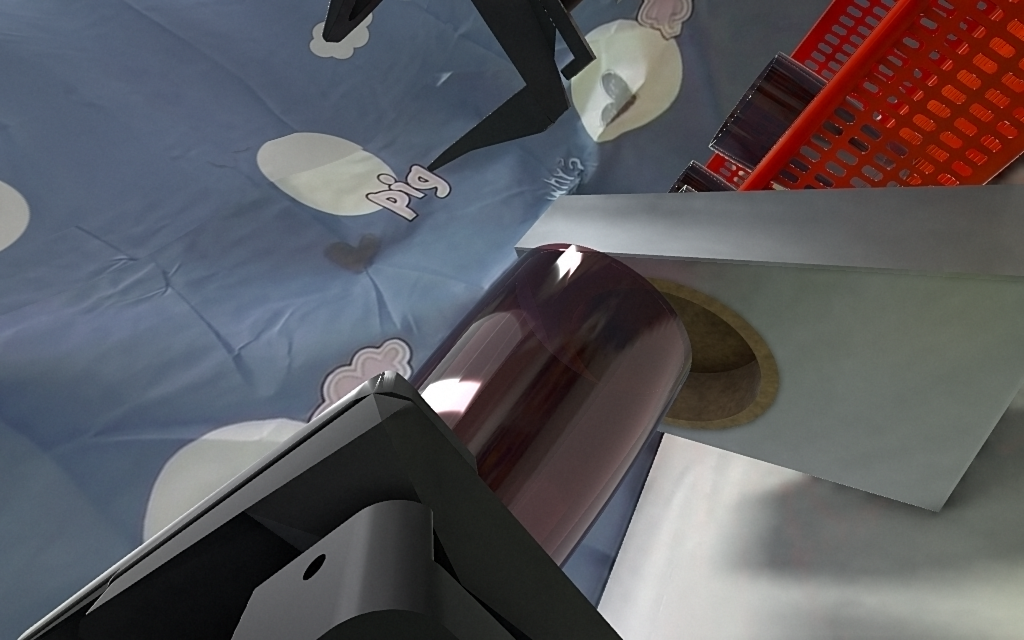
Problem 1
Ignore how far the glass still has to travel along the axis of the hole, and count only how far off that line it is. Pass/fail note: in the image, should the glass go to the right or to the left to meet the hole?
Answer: To the right
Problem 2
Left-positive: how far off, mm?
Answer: 27.9 mm
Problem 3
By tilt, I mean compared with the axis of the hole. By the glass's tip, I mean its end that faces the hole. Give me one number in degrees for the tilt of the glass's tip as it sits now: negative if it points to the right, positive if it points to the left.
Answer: -5.4°
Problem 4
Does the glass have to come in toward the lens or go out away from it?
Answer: out
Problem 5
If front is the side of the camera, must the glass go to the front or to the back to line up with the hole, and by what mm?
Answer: To the back, 17.8 mm.
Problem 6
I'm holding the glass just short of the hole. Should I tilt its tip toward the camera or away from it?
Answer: Away from the camera.
